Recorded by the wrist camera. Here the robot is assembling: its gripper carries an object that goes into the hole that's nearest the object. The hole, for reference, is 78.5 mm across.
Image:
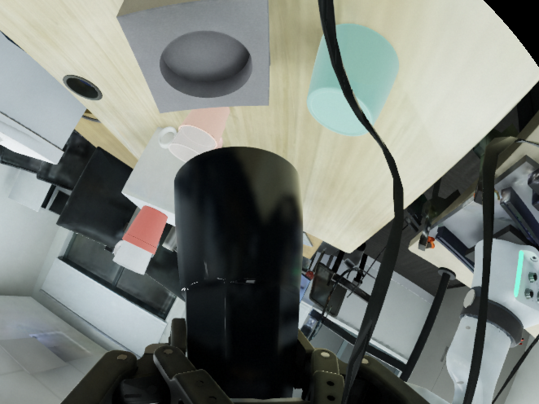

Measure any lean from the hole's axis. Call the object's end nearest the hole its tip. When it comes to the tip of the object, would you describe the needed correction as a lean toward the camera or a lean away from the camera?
Toward
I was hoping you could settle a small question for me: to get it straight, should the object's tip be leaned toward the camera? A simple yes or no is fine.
Yes
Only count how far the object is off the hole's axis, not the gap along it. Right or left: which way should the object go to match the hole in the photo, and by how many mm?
Left, 19.6 mm
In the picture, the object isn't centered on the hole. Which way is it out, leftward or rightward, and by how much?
Rightward, 19.6 mm
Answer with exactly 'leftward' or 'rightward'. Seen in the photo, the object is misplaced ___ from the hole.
rightward
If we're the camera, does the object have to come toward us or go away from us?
away from us
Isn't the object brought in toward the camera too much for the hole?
Yes
